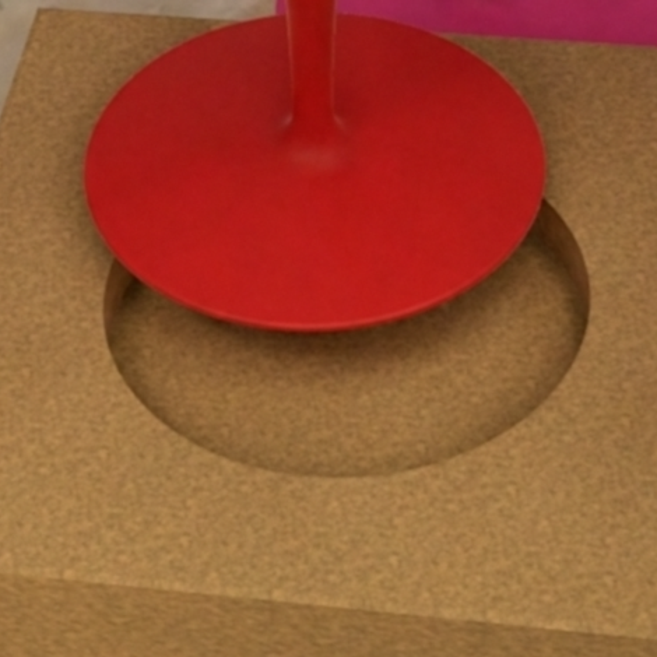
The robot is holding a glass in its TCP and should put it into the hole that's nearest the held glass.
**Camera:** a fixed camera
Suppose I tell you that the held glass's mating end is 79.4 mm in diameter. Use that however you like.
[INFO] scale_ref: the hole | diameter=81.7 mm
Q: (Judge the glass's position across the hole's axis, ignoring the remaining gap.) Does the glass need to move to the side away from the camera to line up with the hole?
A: No

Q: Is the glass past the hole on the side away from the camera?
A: Yes

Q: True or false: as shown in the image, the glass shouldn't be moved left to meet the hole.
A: True

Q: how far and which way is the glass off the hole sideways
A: 4.3 mm left
